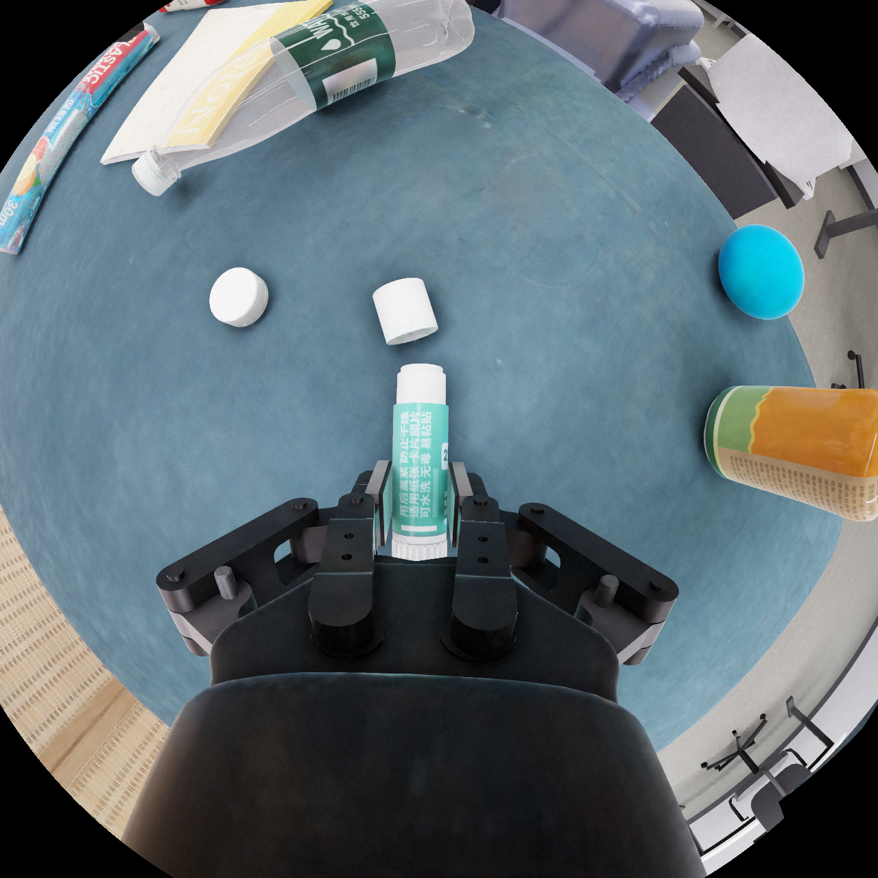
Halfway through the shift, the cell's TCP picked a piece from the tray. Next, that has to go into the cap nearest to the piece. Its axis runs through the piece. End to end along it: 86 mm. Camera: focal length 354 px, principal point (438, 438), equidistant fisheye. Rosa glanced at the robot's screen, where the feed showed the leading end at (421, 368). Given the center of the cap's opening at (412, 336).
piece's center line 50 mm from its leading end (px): (419, 481)
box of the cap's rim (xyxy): [390, 328, 434, 344]
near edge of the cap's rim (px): (411, 332)
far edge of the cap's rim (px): (413, 339)
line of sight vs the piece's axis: 77 deg
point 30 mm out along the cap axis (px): (431, 397)
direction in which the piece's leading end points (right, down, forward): [0.01, -1.00, 0.03]
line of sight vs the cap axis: 80 deg
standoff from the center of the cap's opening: 16 mm
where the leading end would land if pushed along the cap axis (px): (411, 333)
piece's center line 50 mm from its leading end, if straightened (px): (454, 474)
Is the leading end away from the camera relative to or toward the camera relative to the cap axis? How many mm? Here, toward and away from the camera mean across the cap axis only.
Can't tell exactly from this view: probably between 10 mm toward and 2 mm away. A closer look or another angle would help.
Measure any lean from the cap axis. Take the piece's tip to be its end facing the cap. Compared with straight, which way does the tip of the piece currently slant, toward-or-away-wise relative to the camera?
Away from the camera
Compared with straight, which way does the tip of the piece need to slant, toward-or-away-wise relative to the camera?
Toward the camera
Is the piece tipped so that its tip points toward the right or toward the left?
Its tip points toward the right.
